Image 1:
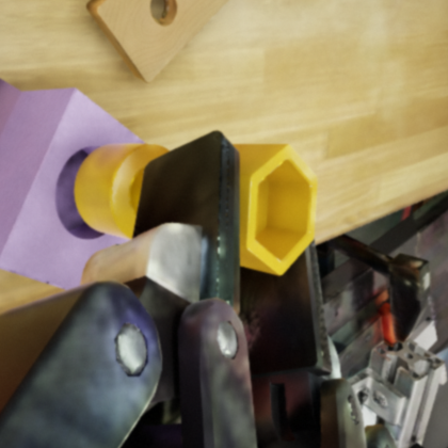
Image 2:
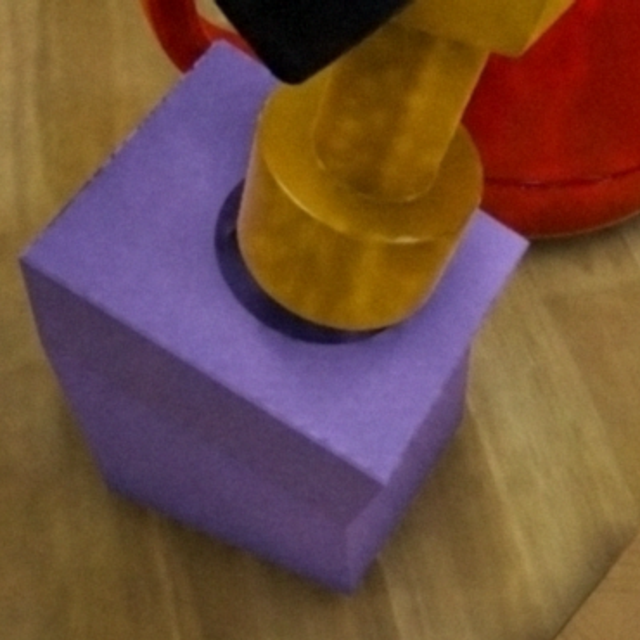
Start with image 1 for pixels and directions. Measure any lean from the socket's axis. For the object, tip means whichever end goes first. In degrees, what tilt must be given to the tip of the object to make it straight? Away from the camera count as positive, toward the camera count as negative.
-9°
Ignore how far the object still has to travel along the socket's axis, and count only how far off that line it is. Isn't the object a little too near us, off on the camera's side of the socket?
No
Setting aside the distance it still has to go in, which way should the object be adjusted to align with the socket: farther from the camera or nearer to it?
Nearer
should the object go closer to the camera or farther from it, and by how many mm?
closer to the camera, 2.1 mm
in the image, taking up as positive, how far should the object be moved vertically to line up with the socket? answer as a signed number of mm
-2.2 mm
